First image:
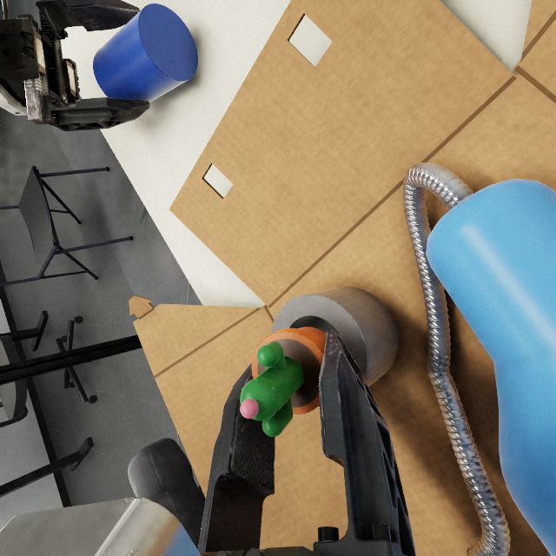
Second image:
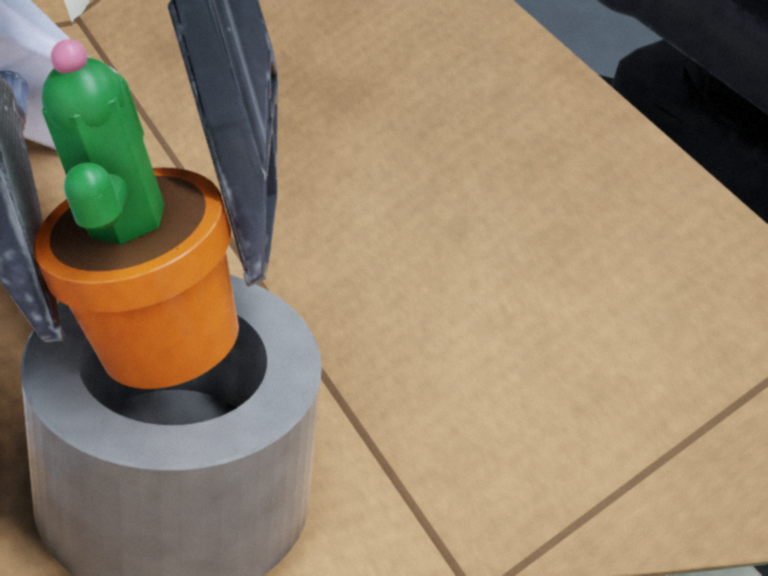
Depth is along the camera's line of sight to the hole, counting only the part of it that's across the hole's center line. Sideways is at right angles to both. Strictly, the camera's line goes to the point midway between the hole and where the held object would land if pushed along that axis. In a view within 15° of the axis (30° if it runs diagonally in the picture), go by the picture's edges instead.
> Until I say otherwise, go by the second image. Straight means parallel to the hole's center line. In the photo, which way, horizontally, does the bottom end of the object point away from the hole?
Right
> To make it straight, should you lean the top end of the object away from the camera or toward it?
toward
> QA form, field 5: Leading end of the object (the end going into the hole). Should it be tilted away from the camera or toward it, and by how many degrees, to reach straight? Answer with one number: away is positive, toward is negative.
3.3°
